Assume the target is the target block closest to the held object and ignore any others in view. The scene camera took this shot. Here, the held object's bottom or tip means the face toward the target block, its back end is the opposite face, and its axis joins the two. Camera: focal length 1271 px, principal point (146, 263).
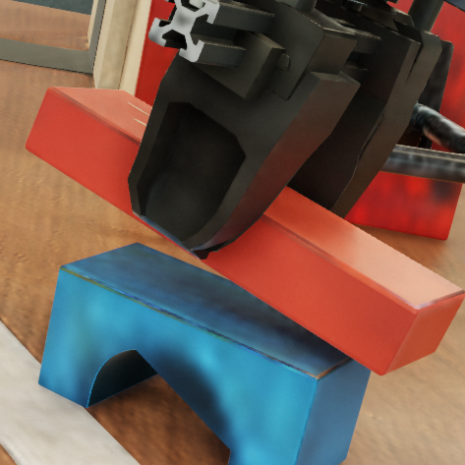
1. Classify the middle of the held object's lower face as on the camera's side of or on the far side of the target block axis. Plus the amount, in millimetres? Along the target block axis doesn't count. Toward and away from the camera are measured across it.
4.3 mm to the far side

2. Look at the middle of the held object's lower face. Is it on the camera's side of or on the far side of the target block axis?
Far side

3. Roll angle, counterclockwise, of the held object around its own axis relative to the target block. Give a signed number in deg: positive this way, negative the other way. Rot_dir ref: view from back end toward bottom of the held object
-0.7

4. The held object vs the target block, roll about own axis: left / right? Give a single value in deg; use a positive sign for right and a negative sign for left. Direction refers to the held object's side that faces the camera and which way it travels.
-0.7

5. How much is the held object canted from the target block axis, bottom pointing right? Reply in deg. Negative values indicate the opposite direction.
-11.4

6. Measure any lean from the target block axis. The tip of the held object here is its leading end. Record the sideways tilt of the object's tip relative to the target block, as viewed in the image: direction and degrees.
Left, 11.4°

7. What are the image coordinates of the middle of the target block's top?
(218, 302)

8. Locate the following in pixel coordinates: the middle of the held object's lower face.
(223, 249)

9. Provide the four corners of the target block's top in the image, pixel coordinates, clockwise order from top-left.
(56, 264), (136, 240), (382, 341), (318, 379)

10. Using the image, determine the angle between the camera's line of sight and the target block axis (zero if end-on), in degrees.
69.4

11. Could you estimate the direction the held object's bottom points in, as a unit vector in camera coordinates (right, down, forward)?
[-0.39, 0.86, 0.33]

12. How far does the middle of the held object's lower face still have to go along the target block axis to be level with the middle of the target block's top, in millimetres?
9.8 mm

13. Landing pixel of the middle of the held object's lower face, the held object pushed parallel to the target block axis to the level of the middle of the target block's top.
(212, 293)
